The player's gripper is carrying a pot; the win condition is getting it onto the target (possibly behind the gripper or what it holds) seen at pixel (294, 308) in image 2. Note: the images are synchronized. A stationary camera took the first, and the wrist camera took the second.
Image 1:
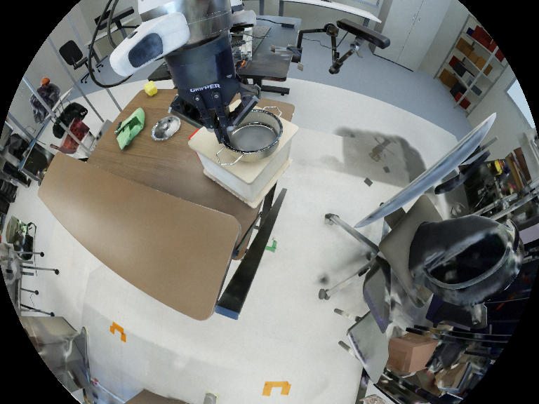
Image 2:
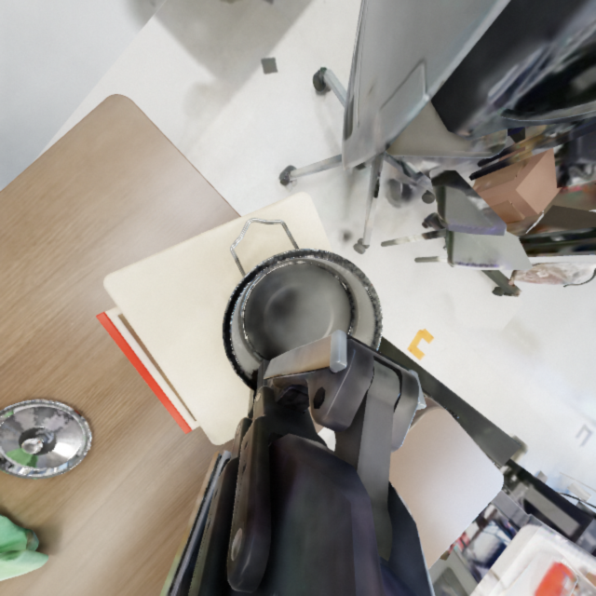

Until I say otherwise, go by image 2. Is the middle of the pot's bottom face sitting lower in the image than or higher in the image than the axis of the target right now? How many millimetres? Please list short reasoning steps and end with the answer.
Leading end at (299, 318), target at (294, 308)
Gap along the axis ≈ 3.1 mm
Pushed straight on, it lands at (298, 317)
Its miss has a component of 9.1 px toward the bottom of the picture
Scale that way ≈ 1.28 px/mm
Offset = 9.1 / 1.28 = 7.1 mm
=> Lower, 7.1 mm
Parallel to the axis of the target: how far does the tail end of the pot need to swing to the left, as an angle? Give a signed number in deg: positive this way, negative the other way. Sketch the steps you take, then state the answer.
Leading end at (299, 318)
30 mm back along its center line: (306, 331)
If it were straight, that would be at (309, 329)
The difference has a component of 2.5 px to the left
At about 1.58 px/mm, that's 2.5 / 1.58 = 1.6 mm
Its tail end leans asin(1.6 / 30) = 3° that way, so its leading end points to the right
=> -3
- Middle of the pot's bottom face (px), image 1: (252, 141)
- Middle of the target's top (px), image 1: (255, 139)
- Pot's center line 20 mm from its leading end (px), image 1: (251, 133)
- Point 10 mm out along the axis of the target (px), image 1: (255, 136)
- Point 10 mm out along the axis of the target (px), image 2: (297, 310)
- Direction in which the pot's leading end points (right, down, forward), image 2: [-0.15, -0.18, 0.97]
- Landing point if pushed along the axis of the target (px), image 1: (253, 142)
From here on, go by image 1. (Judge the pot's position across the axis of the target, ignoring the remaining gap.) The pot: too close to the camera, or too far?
Too close
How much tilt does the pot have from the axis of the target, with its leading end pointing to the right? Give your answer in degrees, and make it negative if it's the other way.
3
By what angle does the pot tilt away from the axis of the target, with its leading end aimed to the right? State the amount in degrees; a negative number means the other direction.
3
